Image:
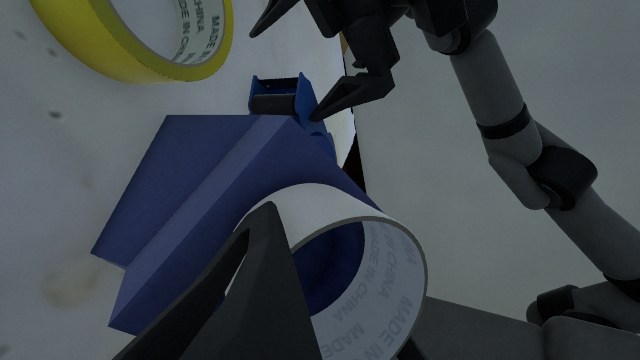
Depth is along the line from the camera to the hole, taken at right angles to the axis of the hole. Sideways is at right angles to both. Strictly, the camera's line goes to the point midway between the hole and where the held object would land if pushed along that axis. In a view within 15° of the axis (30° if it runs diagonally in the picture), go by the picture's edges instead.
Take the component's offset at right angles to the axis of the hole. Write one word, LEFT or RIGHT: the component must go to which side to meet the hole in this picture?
LEFT
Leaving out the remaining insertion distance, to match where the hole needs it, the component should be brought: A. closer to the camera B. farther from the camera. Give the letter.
B
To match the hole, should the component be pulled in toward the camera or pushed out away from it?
Pushed out
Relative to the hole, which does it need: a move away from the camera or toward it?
away
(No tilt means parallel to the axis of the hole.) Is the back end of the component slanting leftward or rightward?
It slants leftward.
